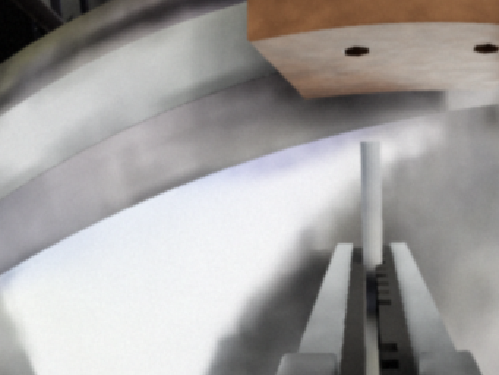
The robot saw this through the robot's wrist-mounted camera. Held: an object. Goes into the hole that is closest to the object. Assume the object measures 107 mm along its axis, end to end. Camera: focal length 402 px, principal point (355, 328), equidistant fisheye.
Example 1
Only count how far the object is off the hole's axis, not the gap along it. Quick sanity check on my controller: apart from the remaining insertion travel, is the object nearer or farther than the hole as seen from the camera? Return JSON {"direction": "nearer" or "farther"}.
{"direction": "farther"}
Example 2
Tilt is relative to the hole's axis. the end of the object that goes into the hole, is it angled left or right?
right
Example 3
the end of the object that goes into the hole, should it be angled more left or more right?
left
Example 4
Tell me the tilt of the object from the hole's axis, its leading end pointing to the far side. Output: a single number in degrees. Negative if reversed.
-10
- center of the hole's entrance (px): (356, 51)
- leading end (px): (370, 141)
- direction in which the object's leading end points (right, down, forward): [-0.03, -0.89, -0.45]
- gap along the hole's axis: 18 mm
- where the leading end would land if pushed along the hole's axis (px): (364, 54)
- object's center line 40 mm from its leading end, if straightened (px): (380, 342)
